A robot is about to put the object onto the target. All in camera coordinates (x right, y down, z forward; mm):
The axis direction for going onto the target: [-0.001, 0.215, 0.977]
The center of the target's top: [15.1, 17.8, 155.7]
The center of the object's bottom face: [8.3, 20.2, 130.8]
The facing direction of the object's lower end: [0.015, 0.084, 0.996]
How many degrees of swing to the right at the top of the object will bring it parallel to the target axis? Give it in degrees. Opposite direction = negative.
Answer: 1
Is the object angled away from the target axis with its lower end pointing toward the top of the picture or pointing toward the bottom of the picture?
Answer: up
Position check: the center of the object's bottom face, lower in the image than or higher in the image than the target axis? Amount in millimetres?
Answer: 7.7 mm lower
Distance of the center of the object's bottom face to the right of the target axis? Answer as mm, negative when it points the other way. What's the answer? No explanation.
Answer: -6.9
